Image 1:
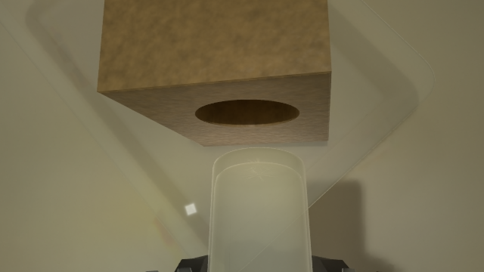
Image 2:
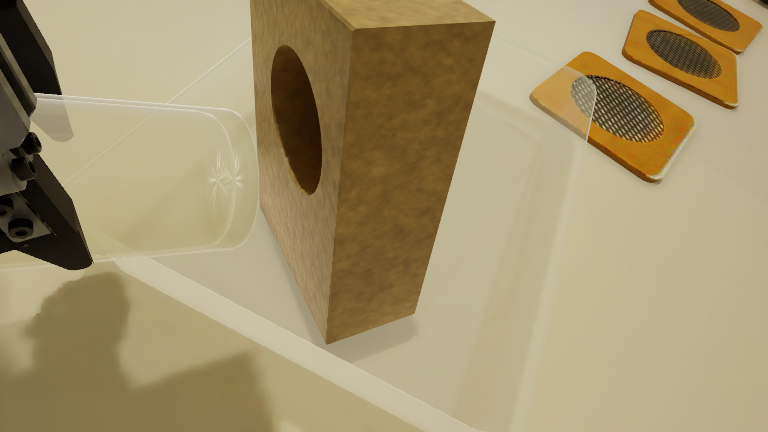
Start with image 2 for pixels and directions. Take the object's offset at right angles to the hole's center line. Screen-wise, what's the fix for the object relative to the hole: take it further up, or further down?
Take it further up on the screen.
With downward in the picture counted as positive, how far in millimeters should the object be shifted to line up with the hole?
-20.9 mm
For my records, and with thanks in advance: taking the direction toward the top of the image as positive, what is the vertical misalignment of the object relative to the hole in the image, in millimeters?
-20.9 mm
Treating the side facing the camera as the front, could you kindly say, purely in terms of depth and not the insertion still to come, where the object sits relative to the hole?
Behind it
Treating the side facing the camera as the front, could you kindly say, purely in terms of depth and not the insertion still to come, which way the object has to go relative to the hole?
Toward the front
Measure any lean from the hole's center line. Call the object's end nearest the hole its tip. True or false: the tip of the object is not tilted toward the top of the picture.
True
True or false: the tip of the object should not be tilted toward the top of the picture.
False
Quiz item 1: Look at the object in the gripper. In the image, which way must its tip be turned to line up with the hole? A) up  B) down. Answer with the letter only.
A
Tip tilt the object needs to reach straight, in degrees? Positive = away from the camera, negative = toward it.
-10°
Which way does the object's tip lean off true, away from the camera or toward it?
Away
